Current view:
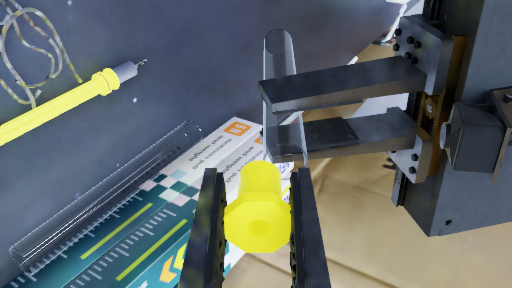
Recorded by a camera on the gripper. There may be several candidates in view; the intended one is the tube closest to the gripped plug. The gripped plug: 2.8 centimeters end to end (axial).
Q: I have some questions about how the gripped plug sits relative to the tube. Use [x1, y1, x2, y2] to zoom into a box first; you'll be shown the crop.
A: [190, 80, 380, 270]
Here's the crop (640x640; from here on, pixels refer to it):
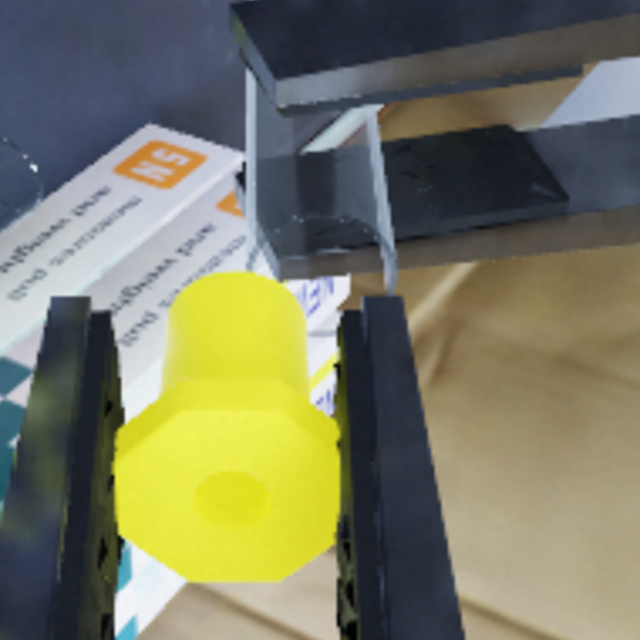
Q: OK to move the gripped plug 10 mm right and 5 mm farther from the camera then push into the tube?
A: Yes. It's already straight, so go ahead.
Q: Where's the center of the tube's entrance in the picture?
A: (321, 277)
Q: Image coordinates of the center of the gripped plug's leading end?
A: (236, 325)
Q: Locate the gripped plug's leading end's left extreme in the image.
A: (166, 326)
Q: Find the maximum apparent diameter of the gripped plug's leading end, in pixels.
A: 141
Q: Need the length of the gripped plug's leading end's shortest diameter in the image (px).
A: 111
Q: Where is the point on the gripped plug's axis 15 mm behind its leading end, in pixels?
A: (234, 412)
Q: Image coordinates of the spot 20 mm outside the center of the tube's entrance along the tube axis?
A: (327, 377)
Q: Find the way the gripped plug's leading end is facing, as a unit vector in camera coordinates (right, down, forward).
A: [0.02, -0.55, 0.83]
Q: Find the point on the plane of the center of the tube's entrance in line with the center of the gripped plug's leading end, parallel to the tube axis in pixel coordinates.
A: (237, 244)
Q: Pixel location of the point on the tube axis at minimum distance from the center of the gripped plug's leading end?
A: (326, 359)
